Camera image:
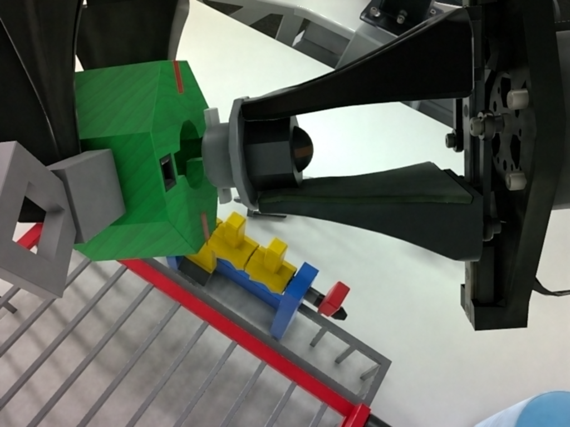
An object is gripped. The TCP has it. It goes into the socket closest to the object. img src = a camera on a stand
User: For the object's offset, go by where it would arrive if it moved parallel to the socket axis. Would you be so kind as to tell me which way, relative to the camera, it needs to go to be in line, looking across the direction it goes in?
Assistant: Toward the camera
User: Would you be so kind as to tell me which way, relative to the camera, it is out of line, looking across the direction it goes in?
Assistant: Away from the camera
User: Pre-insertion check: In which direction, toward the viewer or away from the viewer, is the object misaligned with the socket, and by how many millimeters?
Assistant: Away from the viewer, 5 mm
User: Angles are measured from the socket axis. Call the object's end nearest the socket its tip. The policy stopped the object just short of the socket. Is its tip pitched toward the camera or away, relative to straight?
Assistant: Its tip is pitched away from the camera.
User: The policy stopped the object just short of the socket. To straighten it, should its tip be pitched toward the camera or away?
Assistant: Its tip should be pitched toward the camera.
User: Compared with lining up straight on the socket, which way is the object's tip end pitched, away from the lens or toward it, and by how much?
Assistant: Away from the lens, 4°
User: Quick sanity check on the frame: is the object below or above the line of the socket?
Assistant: Below
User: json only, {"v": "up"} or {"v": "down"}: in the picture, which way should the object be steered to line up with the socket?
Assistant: {"v": "up"}
